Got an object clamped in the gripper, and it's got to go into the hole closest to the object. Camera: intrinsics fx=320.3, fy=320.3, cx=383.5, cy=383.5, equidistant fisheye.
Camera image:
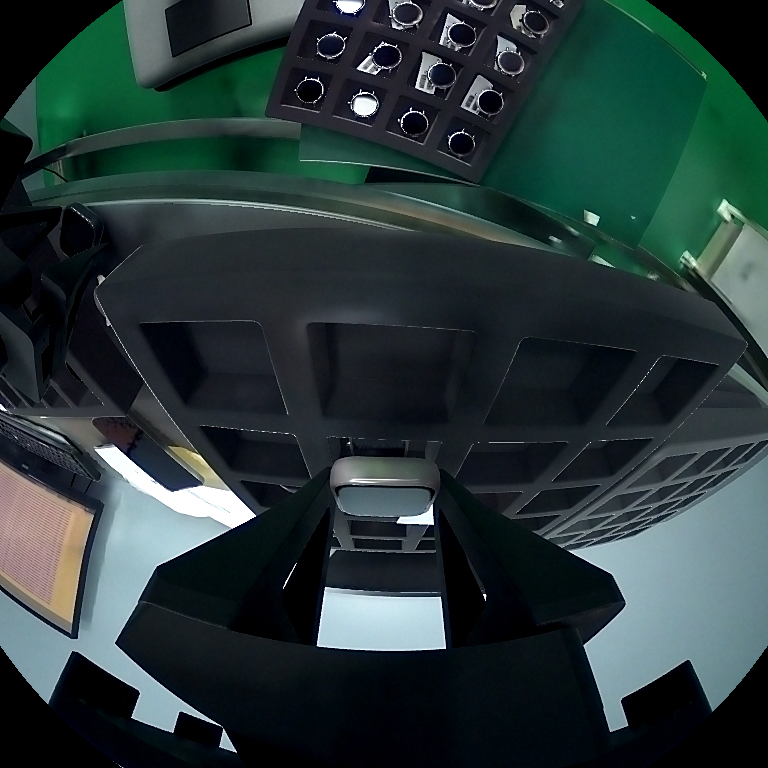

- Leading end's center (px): (384, 475)

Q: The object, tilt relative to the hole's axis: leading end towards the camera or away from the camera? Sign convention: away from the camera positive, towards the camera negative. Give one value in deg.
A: -3

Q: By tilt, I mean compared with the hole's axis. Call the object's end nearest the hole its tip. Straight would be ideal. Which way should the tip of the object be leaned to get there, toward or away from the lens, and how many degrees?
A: Away from the lens, 3°
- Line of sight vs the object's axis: 69°
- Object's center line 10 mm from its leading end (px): (384, 500)

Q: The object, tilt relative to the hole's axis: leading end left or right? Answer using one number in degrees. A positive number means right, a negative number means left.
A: -1

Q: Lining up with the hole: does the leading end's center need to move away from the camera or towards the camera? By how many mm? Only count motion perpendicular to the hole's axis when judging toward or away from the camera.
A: Towards, 14.8 mm

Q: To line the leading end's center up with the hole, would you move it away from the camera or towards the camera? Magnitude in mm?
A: Towards, 14.8 mm
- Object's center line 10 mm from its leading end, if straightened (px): (384, 500)
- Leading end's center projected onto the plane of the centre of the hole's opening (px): (387, 405)
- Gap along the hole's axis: 33.4 mm
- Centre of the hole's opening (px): (389, 383)

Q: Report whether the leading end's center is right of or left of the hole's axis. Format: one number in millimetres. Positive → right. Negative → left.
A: -0.5

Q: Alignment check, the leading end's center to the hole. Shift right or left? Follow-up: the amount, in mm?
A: Right, 0.5 mm
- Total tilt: 4°
